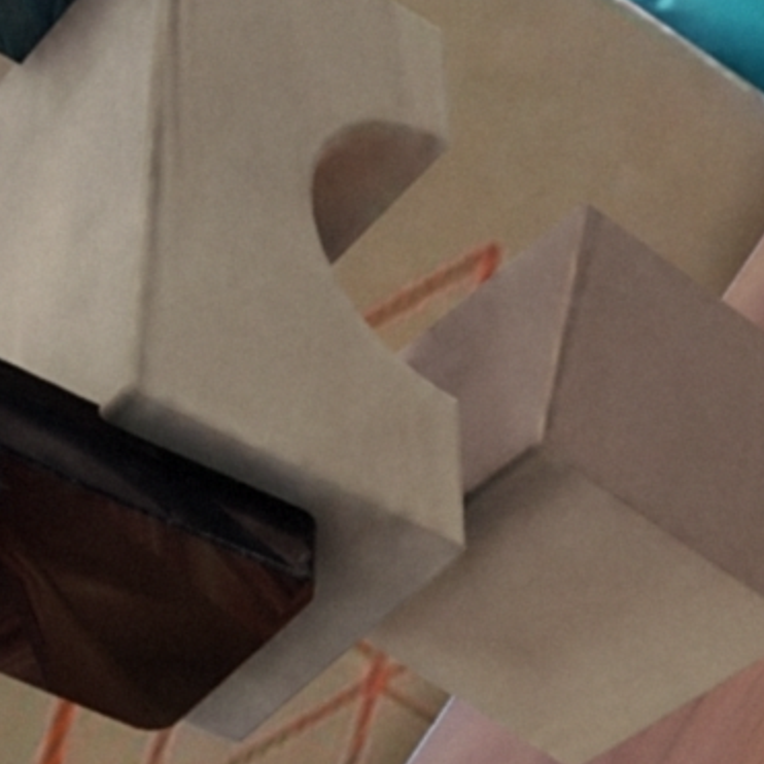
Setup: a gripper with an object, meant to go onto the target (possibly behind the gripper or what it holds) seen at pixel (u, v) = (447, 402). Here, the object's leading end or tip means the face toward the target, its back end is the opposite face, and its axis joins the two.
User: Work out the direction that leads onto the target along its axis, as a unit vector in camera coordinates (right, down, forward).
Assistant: [0.77, 0.52, 0.36]
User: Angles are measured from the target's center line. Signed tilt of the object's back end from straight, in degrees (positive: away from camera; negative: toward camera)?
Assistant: -6.6°
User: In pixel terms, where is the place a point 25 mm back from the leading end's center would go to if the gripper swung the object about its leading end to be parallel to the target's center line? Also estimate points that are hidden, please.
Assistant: [101, 203]
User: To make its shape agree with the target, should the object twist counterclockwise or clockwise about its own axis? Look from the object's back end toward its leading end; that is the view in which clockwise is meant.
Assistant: clockwise
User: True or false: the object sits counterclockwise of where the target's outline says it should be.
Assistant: True.
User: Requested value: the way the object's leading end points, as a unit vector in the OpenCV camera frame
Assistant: [0.78, 0.41, 0.47]
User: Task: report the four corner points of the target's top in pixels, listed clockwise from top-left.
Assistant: [373, 367], [585, 191], [536, 443], [307, 614]
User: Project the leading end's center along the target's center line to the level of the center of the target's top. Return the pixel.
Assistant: [423, 416]
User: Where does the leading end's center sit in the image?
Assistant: [349, 367]
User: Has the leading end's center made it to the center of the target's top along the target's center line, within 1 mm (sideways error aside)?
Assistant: no
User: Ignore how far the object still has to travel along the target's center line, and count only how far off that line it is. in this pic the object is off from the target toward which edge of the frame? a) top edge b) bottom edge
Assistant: b
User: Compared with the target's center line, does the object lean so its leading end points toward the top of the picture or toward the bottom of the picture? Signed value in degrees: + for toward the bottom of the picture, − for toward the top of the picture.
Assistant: -5.6
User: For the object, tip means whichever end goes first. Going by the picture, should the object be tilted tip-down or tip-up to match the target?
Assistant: tip-down
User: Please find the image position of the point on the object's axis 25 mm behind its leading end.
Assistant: [92, 235]
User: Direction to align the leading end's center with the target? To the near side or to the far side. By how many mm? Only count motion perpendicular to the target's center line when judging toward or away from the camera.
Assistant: near side, 3 mm
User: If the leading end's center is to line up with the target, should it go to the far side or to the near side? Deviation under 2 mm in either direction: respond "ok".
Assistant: near side
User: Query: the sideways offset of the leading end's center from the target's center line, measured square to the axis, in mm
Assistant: 3 mm
